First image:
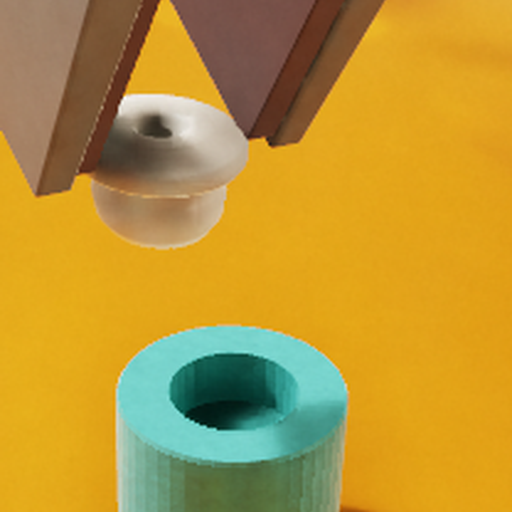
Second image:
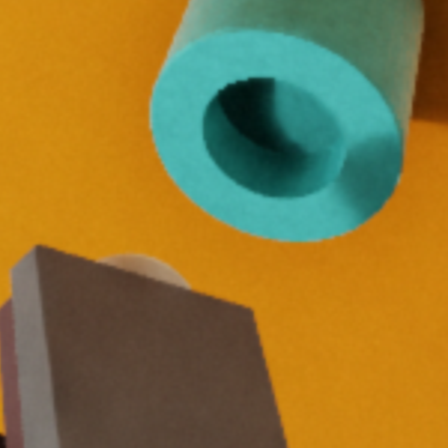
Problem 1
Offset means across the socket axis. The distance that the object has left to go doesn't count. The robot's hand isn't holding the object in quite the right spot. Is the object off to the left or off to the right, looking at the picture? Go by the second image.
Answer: It's off to the left.
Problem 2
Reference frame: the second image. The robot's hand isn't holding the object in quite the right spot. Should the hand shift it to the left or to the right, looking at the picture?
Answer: It should shift it to the right.
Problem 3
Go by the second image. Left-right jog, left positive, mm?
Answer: -6.8 mm
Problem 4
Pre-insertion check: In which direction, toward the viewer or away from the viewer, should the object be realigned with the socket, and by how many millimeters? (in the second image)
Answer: Toward the viewer, 4.3 mm
